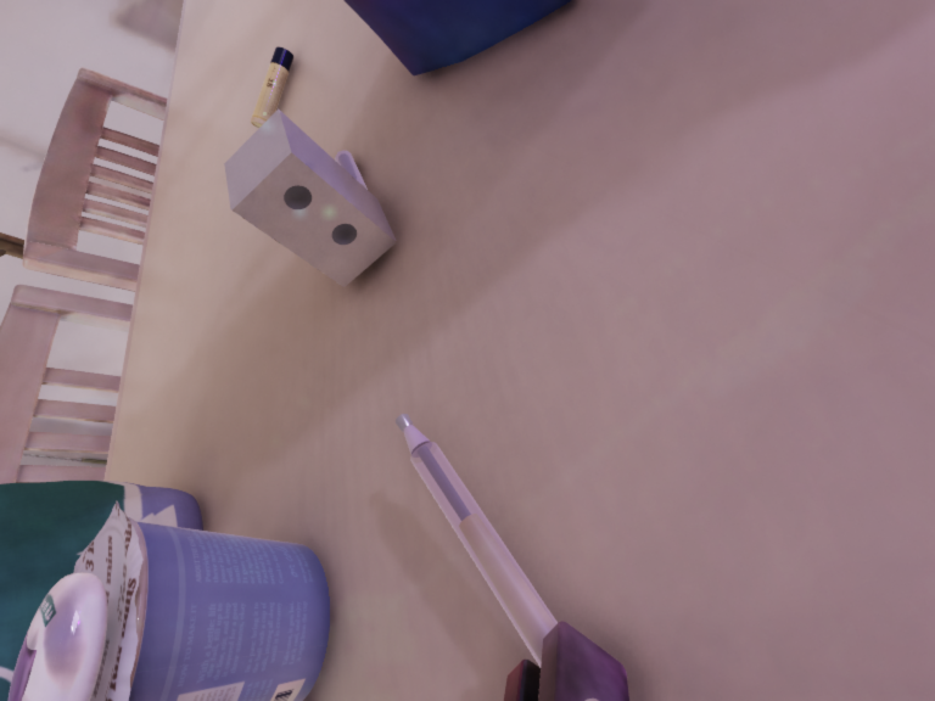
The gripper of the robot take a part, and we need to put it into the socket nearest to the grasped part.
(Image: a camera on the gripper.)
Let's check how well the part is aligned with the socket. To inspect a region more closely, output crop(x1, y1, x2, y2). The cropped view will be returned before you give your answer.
crop(200, 110, 660, 570)
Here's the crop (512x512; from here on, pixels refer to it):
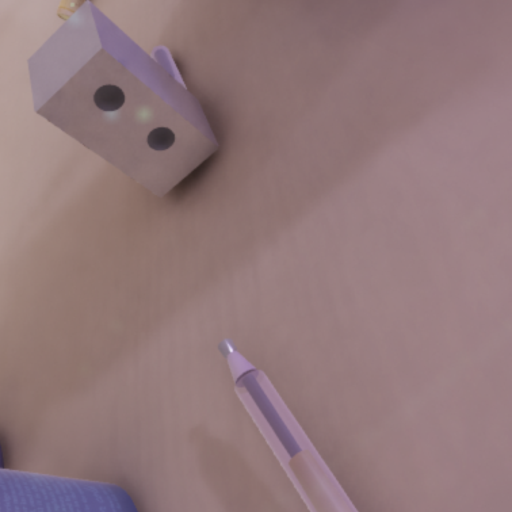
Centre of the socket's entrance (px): (161, 139)
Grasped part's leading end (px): (225, 344)
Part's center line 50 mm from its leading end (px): (310, 475)
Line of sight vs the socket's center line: 36°
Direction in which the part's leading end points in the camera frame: [-0.53, -0.64, 0.56]
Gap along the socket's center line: 118 mm
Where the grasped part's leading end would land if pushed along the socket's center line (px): (152, 133)
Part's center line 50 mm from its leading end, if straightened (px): (275, 491)
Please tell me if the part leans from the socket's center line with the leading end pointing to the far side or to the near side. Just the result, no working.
Near side
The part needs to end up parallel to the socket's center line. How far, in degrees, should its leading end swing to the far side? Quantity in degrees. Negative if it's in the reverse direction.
2
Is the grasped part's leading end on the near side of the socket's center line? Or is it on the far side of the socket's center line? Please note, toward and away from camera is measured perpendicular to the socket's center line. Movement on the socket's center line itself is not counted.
Near side
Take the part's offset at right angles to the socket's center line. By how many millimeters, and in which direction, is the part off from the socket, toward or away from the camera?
4 mm toward the camera
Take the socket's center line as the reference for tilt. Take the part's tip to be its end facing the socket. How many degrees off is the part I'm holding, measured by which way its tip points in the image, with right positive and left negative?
-12°
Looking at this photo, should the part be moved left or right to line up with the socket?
It should be moved right.
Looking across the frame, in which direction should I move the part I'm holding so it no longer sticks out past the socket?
To the right.
